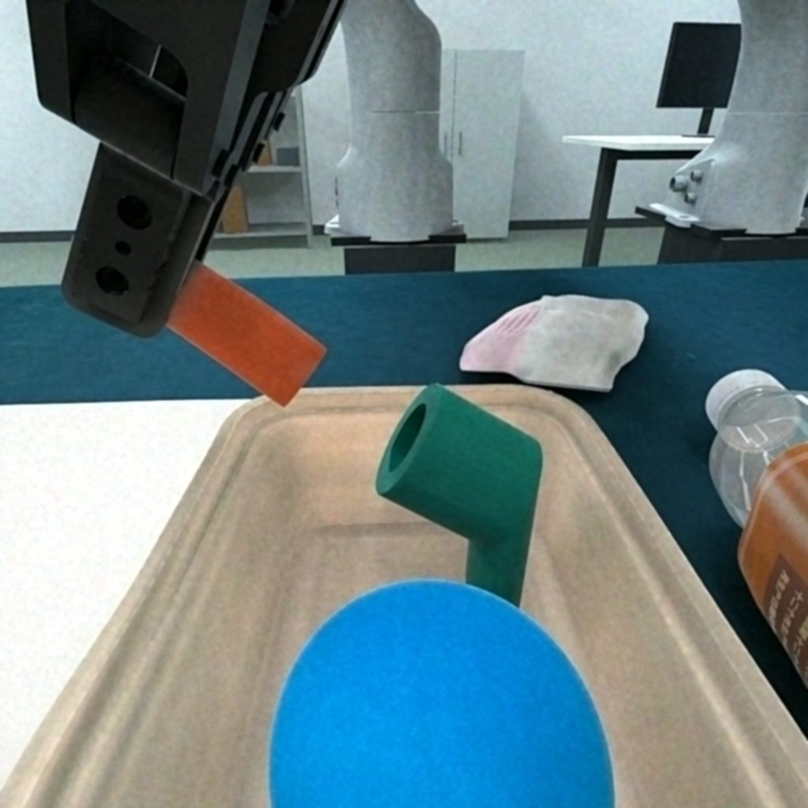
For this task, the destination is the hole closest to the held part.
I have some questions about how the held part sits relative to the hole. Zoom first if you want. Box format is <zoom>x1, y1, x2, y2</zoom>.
<zoom>120, 170, 470, 520</zoom>
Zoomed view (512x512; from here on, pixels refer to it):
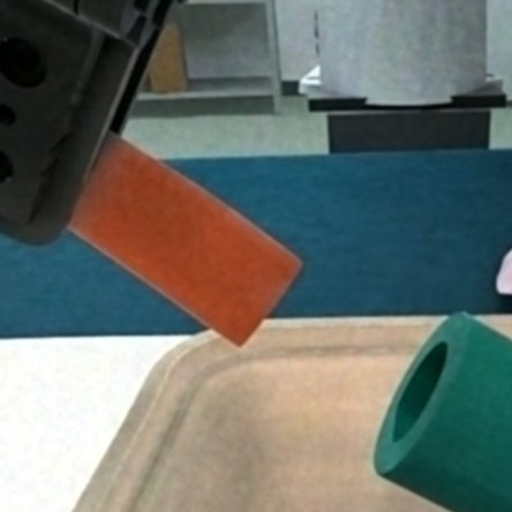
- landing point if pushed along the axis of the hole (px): (420,384)
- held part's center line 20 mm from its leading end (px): (176,239)

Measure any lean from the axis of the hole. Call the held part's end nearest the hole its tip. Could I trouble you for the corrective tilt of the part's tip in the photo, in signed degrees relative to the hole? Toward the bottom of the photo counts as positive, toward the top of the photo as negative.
-7°

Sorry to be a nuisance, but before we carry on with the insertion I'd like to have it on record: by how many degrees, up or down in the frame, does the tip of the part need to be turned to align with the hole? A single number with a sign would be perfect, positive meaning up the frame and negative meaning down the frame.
+7°

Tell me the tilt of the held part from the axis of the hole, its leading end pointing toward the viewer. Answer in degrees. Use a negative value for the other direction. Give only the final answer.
-1
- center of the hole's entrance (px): (417,391)
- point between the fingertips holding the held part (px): (25,154)
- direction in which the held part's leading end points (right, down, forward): [0.80, 0.56, 0.22]
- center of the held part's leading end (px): (272,305)
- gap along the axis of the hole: 31.0 mm
